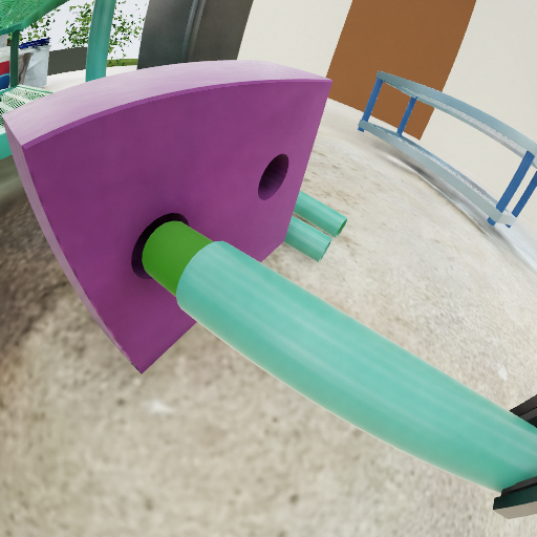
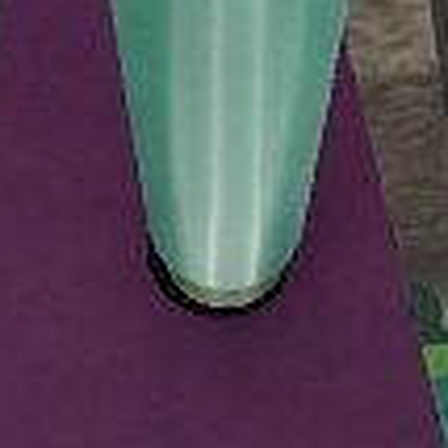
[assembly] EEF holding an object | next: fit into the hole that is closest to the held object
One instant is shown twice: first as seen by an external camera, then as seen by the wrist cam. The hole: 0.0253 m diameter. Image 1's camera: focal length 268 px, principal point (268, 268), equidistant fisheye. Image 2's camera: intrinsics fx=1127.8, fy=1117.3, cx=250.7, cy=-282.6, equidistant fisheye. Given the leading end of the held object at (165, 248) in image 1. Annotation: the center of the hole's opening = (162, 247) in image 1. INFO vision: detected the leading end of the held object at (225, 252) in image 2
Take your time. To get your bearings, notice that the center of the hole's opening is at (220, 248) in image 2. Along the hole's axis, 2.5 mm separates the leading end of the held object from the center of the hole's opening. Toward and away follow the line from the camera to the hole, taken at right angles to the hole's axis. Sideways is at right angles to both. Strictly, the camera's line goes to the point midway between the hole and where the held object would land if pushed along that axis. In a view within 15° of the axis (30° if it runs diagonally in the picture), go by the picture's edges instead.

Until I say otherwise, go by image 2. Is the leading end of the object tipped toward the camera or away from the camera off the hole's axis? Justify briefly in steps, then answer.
If it were straight, the object would be seen about 21° from end-on
It's seen about 17° from end-on
Its back end leans 21 - 17 = 4° toward the camera, so its leading end points away from the camera
Answer: Away

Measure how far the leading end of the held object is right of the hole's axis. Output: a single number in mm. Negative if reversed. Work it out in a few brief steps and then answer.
Leading end at (225, 252), hole at (220, 248)
Gap along the axis ≈ 2.5 mm
Pushed straight in, it lands at (225, 257)
Its miss has a component of 4.2 px right
Scale that way ≈ 5.96 px/mm
Offset = 4.2 / 5.96 = 0.7 mm
Answer: 0.7

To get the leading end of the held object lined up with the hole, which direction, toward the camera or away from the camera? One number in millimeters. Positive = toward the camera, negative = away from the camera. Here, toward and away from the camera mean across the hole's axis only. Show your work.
Image 2: leading end at (225, 252), hole at (220, 248)
Image 1: leading end at (165, 248), hole at (162, 247)
Let g be the gap along the axis, d the offset away from image 2's camera, and s the offset to the right in image 2
s ≈ 0.7 mm
In image 2 it looks -0.7 mm out along the axis: 0.36 g + 0.93 d = -0.7
In image 1 it looks 0.9 mm out along the axis: 0.81 g + 0.47 d - 0.36 s = 0.9
Solving: g = 2.4 mm, d = -1.7 mm
Answer: -1.7

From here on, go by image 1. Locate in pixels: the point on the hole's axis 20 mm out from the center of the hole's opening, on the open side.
(204, 280)

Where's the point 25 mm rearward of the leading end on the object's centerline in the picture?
(223, 288)

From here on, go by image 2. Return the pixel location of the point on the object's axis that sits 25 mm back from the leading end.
(225, 204)

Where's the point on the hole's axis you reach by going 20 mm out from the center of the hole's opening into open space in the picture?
(221, 204)

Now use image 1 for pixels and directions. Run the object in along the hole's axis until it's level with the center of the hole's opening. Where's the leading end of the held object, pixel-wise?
(160, 244)
